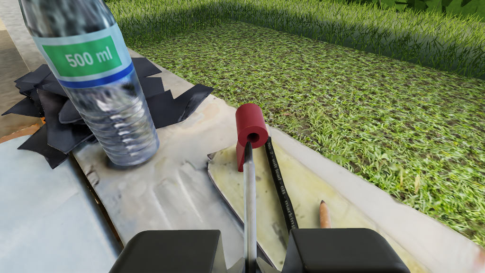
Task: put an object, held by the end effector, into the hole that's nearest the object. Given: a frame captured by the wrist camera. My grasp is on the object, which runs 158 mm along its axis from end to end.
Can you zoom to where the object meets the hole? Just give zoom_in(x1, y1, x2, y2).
zoom_in(170, 110, 270, 210)
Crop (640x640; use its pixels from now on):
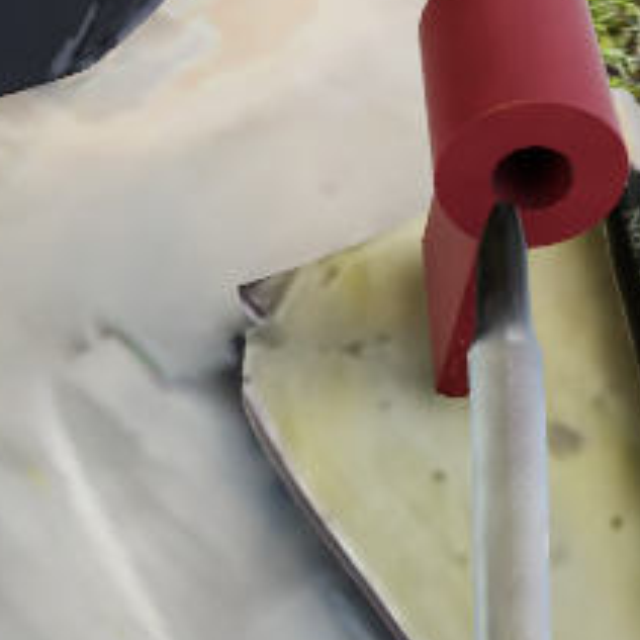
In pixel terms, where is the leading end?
(504, 206)
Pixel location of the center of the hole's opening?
(532, 179)
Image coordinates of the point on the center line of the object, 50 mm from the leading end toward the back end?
(506, 554)
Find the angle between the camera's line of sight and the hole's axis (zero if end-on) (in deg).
42 degrees
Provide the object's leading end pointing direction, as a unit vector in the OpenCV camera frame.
[0.01, -0.84, 0.55]
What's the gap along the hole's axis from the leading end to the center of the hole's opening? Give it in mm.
5.1 mm
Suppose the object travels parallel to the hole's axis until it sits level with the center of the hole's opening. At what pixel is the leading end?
(500, 182)
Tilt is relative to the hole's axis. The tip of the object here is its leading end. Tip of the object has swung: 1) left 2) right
2
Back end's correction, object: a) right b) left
a
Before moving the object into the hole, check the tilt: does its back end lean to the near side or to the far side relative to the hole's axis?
far side
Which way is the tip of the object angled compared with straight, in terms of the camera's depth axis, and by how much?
Toward the camera, 15°
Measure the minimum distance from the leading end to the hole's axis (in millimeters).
4.7 mm
